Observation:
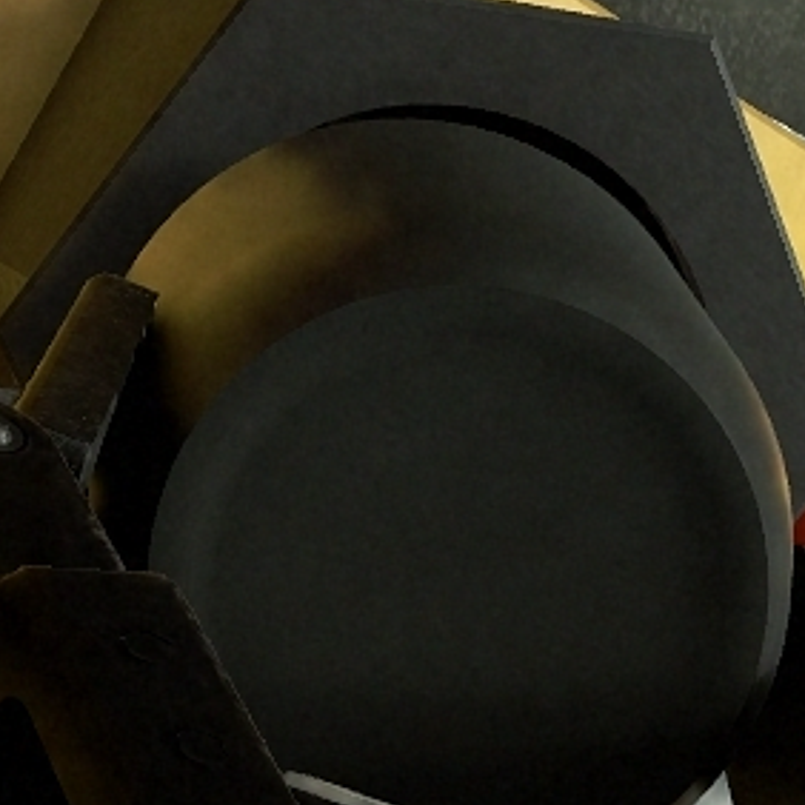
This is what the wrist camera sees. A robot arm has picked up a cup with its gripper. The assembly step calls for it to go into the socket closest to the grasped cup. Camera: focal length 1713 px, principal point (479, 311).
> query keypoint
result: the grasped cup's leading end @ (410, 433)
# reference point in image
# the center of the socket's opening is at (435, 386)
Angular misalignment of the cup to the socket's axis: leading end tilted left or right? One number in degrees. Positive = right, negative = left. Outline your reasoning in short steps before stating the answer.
Leading end at (410, 433)
50 mm back along its center line: (441, 530)
If it were straight, that would be at (414, 563)
The difference has a component of 27.5 px right
At about 10.13 px/mm, that's 27.5 / 10.13 = 2.7 mm
Its rear end leans asin(2.7 / 50) = 3° that way, so its leading end points left
Answer: -3
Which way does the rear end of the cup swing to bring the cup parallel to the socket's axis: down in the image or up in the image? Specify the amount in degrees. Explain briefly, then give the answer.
Leading end at (410, 433)
50 mm back along its center line: (441, 530)
If it were straight, that would be at (414, 563)
The difference has a component of 31.9 px up in the image
At about 9.69 px/mm, that's 31.9 / 9.69 = 3.3 mm
Its rear end leans asin(3.3 / 50) = 4° that way, so its leading end points down in the image
Answer: Down, 4 degrees
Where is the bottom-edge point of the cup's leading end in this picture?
(414, 740)
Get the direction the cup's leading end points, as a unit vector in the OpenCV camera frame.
[-0.10, -0.12, 0.99]
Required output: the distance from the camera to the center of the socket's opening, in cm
24.7 cm
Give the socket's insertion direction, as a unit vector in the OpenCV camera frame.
[-0.05, -0.19, 0.98]
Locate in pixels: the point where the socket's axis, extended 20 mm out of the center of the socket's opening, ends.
(439, 421)
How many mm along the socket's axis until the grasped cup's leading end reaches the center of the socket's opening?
Unclear from nearly end-on: probably 13 to 39 mm. A side view would settle it.
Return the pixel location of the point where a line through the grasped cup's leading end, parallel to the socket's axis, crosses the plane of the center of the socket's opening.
(408, 383)
